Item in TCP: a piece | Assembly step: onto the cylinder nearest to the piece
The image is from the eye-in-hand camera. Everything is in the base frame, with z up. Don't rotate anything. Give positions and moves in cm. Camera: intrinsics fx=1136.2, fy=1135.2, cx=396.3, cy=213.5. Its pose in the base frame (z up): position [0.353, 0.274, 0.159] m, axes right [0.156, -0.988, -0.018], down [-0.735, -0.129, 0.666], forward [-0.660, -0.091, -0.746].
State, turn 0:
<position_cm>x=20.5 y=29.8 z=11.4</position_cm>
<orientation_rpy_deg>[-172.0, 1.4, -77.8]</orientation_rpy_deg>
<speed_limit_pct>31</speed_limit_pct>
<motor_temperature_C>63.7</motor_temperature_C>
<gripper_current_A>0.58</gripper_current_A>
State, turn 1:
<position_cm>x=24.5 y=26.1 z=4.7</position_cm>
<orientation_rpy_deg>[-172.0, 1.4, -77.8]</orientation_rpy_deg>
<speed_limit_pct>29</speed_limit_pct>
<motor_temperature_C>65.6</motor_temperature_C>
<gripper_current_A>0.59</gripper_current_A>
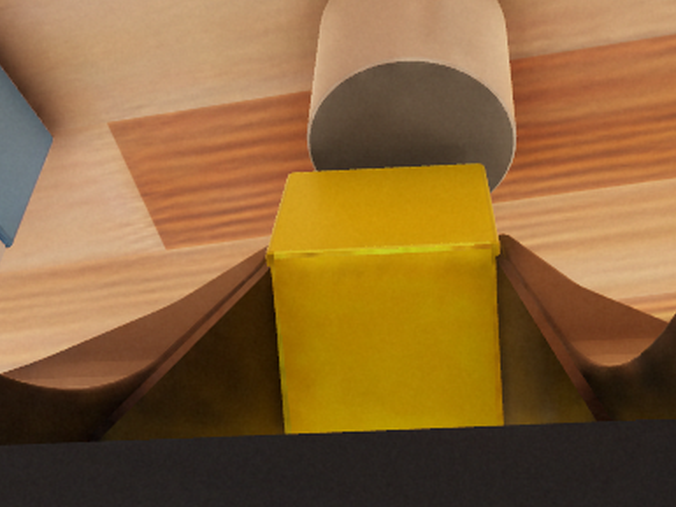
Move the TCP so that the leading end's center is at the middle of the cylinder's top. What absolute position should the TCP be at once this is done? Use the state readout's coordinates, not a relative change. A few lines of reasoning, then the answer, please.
Now at x=24.5 y=26.1 z=4.7
Move by x=1.5 y=0.0 z=-0.8
x: 24.5 + 1.5 = 26.0
y: 26.1 + 0.0 = 26.1
z: 4.7 - 0.8 = 3.9
Answer: x=26.0 y=26.1 z=3.9
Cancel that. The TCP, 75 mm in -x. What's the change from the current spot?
x=-7.5 y=0.0 z=0.0
